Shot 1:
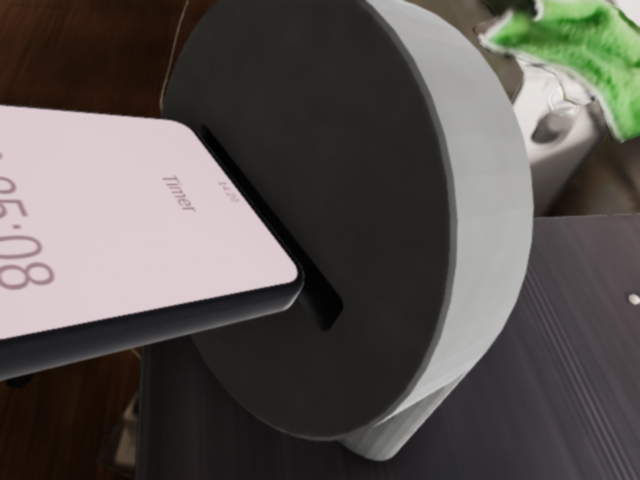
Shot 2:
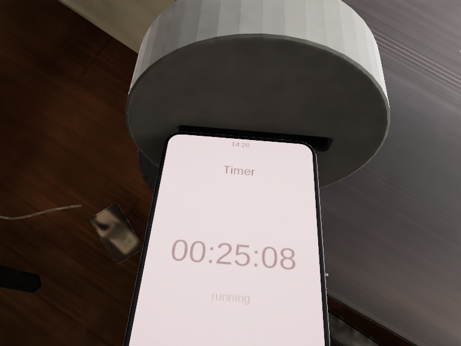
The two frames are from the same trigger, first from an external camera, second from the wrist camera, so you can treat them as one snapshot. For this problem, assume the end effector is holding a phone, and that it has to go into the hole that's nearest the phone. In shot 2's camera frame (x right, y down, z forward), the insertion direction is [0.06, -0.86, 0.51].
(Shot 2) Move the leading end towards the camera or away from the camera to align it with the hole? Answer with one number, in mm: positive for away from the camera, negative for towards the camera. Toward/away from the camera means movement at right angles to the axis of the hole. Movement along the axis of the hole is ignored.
-0.1
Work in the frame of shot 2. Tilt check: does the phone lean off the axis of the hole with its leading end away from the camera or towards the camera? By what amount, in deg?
Away, 2.9 degrees
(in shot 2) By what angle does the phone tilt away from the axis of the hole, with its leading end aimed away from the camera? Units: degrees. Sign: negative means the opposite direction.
2.9
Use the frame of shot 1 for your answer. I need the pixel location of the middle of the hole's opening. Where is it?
[257, 217]
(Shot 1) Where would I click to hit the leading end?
[241, 203]
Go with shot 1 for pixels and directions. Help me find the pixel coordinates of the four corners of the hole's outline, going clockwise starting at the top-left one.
[202, 120], [346, 304], [325, 335], [191, 153]
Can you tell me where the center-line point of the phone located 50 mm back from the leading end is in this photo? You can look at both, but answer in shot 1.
[59, 212]
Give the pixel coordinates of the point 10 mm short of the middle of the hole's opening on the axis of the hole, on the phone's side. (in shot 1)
[228, 221]
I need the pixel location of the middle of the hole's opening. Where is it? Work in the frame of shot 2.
[254, 138]
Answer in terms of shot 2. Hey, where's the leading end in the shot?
[240, 140]
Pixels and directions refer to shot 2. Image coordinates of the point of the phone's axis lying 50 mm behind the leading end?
[234, 230]
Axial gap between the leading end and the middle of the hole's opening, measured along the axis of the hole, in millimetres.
1.4 mm
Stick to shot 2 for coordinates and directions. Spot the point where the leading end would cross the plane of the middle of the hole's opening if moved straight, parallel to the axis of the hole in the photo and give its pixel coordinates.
[240, 138]
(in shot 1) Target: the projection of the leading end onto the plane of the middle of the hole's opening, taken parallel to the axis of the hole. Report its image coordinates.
[245, 203]
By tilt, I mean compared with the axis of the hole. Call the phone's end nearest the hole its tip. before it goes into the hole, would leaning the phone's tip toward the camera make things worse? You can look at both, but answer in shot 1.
no
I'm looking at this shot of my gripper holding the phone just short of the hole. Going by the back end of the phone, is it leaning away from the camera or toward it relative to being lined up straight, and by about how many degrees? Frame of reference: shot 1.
Toward the camera, 1.8°
